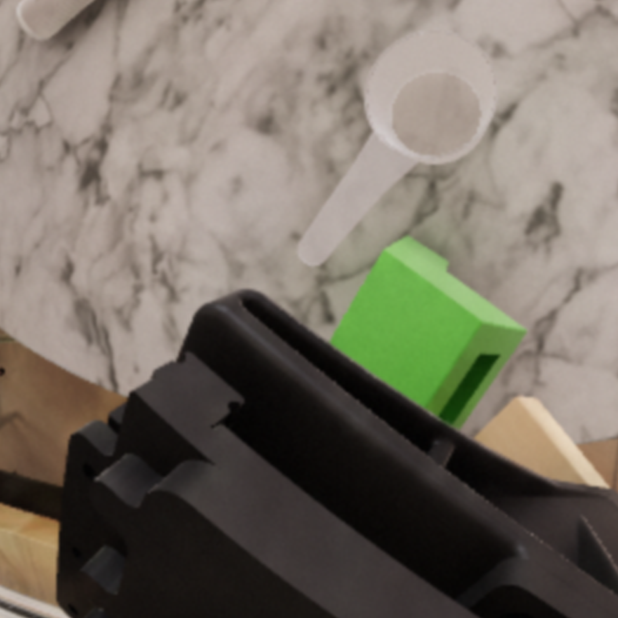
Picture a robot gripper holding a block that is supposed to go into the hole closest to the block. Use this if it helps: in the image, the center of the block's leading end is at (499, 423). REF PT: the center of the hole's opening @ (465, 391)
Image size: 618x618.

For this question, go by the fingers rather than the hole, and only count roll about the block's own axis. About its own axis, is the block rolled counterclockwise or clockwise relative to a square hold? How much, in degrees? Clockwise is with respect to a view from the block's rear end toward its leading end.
Clockwise, 8°
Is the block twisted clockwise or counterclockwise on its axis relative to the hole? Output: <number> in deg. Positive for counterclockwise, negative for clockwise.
1
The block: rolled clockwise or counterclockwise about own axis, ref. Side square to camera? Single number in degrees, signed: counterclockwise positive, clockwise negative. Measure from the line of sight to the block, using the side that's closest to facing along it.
21
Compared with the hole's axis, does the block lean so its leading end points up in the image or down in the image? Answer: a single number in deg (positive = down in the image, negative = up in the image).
-13
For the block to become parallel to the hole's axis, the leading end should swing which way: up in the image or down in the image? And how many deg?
Down, 13°
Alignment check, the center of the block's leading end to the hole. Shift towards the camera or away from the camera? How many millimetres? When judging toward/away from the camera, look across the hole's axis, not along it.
Can't tell exactly from this view: probably between 1.0 mm towards and 11.0 mm away. I'd look again from closer, or from another side.
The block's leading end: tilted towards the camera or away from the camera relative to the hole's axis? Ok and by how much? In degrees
Away, 8°
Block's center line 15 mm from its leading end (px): (528, 461)
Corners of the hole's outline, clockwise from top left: (480, 353), (500, 354), (452, 424), (427, 431)
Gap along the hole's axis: 15.9 mm
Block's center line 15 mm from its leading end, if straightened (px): (537, 454)
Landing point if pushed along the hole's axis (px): (460, 392)
